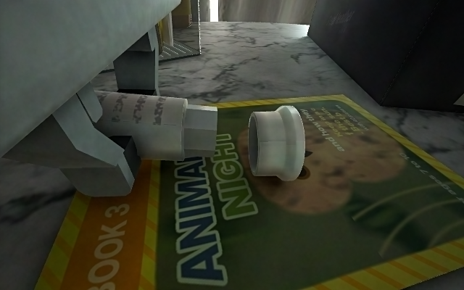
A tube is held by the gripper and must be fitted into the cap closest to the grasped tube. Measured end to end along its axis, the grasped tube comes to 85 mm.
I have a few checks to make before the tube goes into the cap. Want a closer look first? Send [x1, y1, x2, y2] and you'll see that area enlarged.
[30, 0, 300, 270]
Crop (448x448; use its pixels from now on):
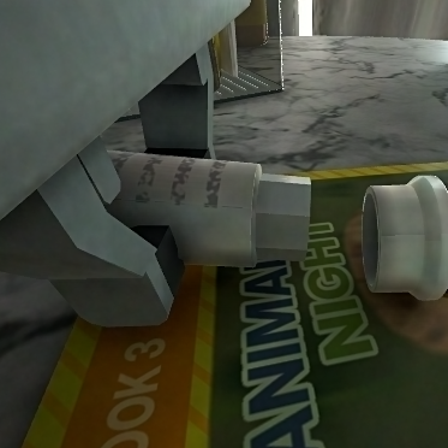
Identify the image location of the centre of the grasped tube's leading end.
[307, 219]
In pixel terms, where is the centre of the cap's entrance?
[369, 239]
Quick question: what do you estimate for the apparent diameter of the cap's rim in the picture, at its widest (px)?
93 px
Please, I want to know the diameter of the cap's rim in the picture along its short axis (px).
16 px
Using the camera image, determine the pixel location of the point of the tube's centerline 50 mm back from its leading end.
[117, 206]
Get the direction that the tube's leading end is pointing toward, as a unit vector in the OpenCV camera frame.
[0.99, 0.06, 0.15]
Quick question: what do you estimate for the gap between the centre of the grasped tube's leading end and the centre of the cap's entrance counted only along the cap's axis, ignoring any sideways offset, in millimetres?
16.8 mm
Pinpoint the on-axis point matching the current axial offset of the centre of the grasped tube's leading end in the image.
[307, 240]
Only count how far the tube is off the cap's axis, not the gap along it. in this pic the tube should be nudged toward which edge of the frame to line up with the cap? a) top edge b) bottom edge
b
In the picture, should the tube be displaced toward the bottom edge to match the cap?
Yes
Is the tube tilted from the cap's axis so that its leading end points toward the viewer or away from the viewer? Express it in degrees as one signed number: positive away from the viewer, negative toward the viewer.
5
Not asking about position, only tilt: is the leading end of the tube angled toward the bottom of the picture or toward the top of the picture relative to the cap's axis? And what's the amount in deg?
down, 5°
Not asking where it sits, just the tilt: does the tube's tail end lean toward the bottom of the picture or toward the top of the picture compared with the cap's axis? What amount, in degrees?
up, 5°
